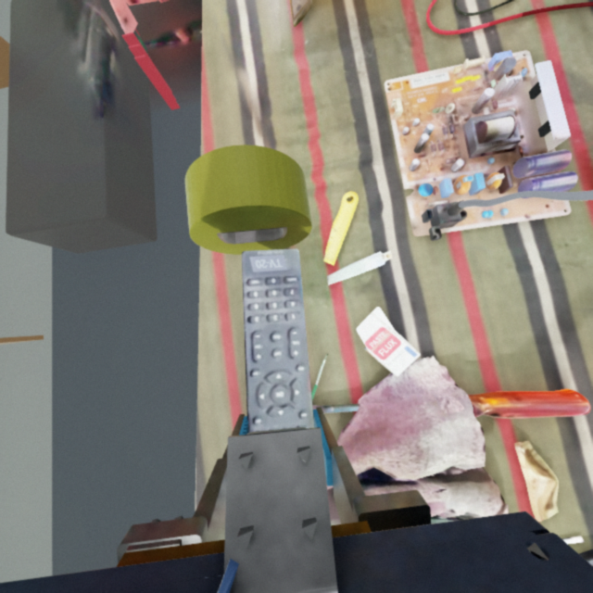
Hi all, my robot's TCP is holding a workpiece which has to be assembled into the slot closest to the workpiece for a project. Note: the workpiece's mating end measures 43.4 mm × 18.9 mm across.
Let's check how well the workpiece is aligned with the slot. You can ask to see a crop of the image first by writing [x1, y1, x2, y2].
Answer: [160, 150, 480, 470]
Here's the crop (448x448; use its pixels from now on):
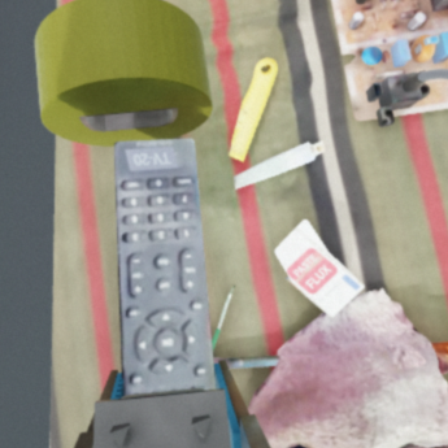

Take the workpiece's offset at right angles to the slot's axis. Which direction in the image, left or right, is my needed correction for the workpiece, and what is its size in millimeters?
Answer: Left, 12 mm

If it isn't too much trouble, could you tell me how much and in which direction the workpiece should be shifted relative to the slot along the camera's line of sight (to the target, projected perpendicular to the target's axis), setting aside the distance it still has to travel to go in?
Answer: 7 mm away from the camera

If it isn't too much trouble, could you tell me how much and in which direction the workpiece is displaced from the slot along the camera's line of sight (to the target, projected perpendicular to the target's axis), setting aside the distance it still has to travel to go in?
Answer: 7 mm toward the camera

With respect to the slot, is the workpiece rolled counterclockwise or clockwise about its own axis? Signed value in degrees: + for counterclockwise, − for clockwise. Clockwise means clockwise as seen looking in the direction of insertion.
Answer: 0

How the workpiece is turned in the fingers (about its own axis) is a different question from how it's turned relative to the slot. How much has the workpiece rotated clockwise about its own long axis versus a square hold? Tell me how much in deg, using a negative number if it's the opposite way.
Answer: +1
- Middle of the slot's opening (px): (131, 121)
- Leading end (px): (154, 144)
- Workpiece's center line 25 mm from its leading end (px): (157, 188)
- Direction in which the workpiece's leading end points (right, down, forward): [-0.07, -0.99, 0.11]
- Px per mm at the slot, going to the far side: 0.7
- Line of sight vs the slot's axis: 68°
